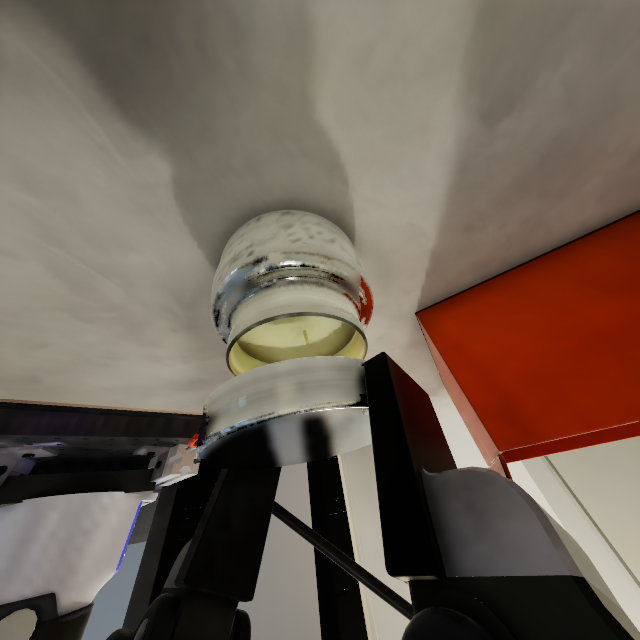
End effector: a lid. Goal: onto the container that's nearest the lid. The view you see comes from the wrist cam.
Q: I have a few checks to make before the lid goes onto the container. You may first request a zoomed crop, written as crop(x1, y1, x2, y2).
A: crop(120, 230, 400, 510)
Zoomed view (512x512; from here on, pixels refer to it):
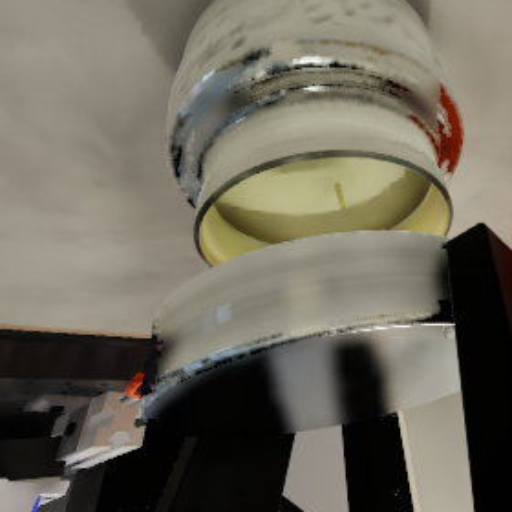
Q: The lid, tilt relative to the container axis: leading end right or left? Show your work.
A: Leading end at (335, 319)
10 mm back along its center line: (342, 375)
If it were straight, that would be at (340, 375)
The difference has a component of 1.7 px right
At about 5.67 px/mm, that's 1.7 / 5.67 = 0.3 mm
Its tail end leans asin(0.3 / 10) = 2° that way, so its leading end points left
=> Left
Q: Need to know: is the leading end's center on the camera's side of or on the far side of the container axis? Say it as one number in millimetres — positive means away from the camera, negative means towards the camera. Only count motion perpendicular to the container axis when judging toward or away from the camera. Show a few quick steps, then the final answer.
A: Leading end at (335, 319), container at (330, 241)
Gap along the axis ≈ 18.9 mm
Pushed straight on, it lands at (328, 236)
Its miss has a component of 5.5 px towards the camera
Scale that way ≈ 2.31 px/mm
Offset = 5.5 / 2.31 = 2.4 mm
=> -2.4
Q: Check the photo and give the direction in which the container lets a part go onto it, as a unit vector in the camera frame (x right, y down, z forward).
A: [-0.14, -0.74, 0.66]
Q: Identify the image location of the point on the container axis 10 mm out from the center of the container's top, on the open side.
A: (333, 281)
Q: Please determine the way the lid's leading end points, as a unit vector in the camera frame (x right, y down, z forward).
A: [-0.17, -0.73, 0.66]
